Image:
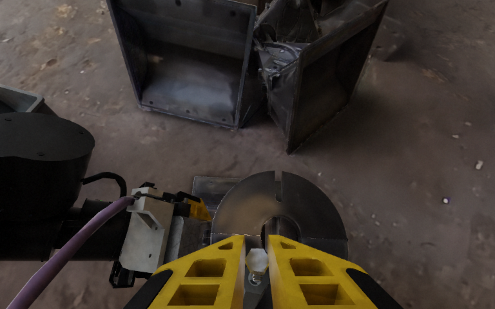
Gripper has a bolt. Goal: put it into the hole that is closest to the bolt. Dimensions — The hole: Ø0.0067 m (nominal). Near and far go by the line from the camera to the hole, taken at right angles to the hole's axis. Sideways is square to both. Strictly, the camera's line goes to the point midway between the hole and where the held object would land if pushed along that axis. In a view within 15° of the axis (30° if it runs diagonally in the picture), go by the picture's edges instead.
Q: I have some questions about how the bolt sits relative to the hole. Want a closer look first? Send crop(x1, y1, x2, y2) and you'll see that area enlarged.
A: crop(200, 209, 300, 309)
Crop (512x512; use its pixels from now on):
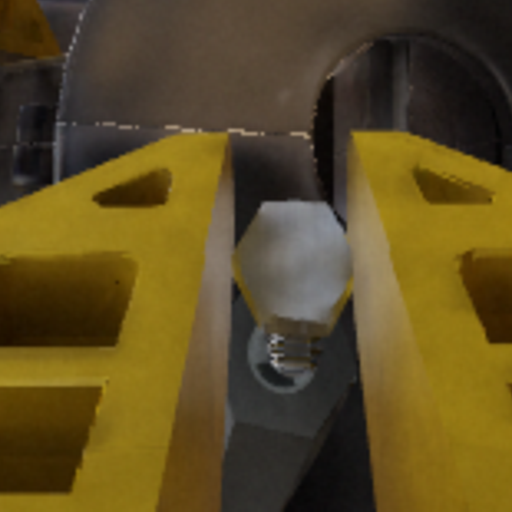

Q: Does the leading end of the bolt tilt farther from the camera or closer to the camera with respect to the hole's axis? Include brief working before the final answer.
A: If it were straight, the bolt would be seen about 19° from end-on
It's seen about 16° from end-on
Its back end leans 19 - 16 = 3° closer to the camera, so its leading end points farther from the camera
=> Farther

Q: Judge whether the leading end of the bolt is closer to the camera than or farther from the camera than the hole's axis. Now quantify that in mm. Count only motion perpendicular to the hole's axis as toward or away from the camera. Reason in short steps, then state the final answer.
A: Leading end at [294, 346], hole at [283, 352]
Gap along the axis ≈ 8.2 mm
Pushed straight in, it lands at [284, 372]
Its miss has a component of 17.1 px closer to the camera
Scale that way ≈ 10.0 px/mm
Offset = 17.1 / 10.0 = 1.7 mm
=> 1.7 mm closer

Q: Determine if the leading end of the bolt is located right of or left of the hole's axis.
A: Right

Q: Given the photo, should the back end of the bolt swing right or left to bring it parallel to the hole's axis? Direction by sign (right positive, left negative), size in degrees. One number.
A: 6

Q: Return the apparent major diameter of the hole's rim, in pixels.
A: 69

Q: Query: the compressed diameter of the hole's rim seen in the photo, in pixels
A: 60

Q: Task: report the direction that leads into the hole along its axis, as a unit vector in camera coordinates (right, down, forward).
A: [-0.09, 0.75, 0.66]

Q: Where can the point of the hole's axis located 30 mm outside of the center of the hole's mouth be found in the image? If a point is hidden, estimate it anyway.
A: [321, 241]

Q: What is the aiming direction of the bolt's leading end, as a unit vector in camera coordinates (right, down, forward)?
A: [0.03, 0.74, 0.67]
